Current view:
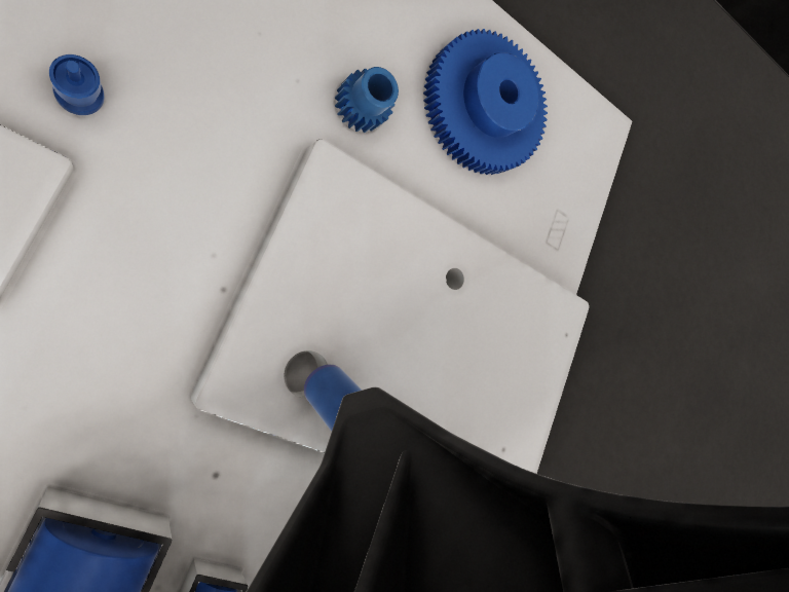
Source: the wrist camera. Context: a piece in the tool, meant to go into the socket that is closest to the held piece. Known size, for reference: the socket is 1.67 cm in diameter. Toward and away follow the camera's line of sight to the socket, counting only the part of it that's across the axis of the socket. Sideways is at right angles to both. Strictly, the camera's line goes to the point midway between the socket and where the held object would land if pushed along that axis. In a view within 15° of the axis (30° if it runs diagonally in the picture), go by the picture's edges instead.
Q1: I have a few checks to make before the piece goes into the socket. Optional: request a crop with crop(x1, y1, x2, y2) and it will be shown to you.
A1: crop(250, 320, 360, 430)
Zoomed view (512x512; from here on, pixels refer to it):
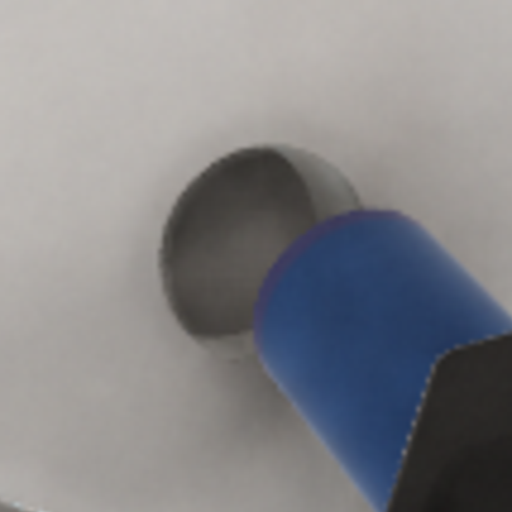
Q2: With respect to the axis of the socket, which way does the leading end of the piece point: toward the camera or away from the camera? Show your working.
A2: Leading end at (349, 301)
10 mm back along its center line: (403, 364)
If it were straight, that would be at (394, 319)
The difference has a component of 27.3 px away from the camera
At about 12.81 px/mm, that's 27.3 / 12.81 = 2.1 mm
Its back end leans asin(2.1 / 10) = 12° that way, so its leading end points toward the camera
Answer: toward
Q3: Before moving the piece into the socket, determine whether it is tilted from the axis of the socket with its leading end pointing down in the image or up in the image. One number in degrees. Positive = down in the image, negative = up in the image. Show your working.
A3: Leading end at (349, 301)
10 mm back along its center line: (403, 364)
If it were straight, that would be at (394, 319)
The difference has a component of 39.0 px down in the image
At about 14.1 px/mm, that's 39.0 / 14.1 = 2.8 mm
Its back end leans asin(2.8 / 10) = 16° that way, so its leading end points up in the image
Answer: -16
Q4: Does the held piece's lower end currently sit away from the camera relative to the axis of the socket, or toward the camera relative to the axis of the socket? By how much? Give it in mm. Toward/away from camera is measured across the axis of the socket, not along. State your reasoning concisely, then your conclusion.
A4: Leading end at (349, 301), socket at (268, 254)
Gap along the axis ≈ 7.0 mm
Pushed straight in, it lands at (320, 290)
Its miss has a component of 61.8 px away from the camera
Scale that way ≈ 12.13 px/mm
Offset = 61.8 / 12.13 = 5.1 mm
Answer: away, 5.1 mm
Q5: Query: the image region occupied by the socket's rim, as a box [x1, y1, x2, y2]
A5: [162, 145, 370, 362]
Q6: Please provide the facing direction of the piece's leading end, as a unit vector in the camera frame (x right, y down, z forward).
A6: [-0.50, -0.32, 0.81]
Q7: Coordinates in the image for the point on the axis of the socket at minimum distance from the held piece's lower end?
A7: (296, 264)
